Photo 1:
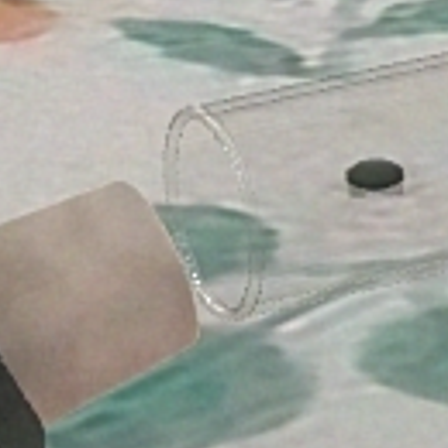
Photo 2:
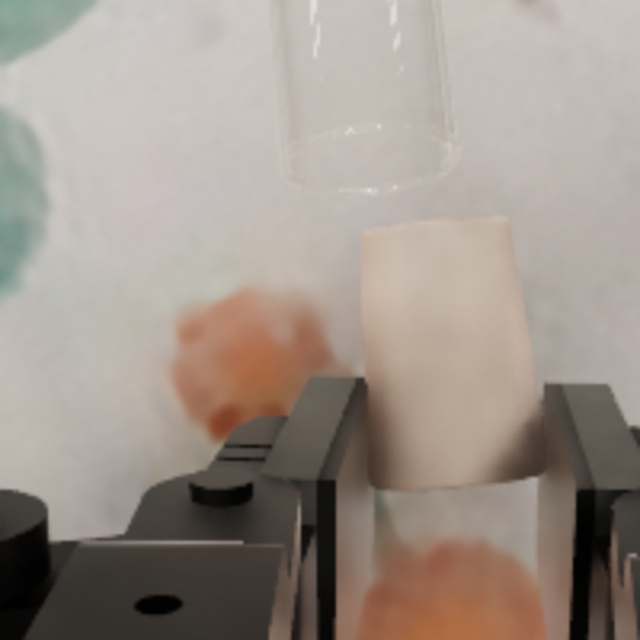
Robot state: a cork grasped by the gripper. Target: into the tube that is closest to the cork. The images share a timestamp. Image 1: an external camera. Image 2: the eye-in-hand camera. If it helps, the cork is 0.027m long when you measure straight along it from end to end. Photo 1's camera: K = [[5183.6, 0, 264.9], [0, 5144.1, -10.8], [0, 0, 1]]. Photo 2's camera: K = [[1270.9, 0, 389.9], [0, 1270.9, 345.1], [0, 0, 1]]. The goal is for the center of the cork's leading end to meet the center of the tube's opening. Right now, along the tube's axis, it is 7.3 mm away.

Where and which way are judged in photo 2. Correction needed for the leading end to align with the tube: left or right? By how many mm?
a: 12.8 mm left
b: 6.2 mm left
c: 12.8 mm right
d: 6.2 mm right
b

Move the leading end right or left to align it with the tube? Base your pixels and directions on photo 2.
Left

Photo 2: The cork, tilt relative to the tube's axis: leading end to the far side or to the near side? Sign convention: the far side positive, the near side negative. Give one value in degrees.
-13

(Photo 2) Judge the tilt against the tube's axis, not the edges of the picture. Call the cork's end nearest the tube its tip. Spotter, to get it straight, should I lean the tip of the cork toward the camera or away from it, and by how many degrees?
Away from the camera, 13°

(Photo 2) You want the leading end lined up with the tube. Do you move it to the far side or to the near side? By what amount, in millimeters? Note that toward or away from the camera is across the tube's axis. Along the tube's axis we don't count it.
0.3 mm to the near side
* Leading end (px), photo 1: (159, 260)
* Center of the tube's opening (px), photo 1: (206, 215)
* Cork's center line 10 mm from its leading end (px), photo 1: (56, 307)
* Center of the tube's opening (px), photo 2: (369, 166)
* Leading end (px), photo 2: (434, 225)
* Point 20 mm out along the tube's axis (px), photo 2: (387, 347)
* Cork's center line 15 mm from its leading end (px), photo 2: (448, 366)
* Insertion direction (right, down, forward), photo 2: [-0.09, -0.97, 0.22]
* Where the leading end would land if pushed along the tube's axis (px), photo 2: (427, 161)
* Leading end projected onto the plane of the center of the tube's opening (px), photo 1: (235, 243)

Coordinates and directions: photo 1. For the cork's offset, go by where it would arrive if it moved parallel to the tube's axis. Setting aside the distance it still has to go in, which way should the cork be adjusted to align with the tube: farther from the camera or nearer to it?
Farther

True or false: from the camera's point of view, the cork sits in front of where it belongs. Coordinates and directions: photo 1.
True
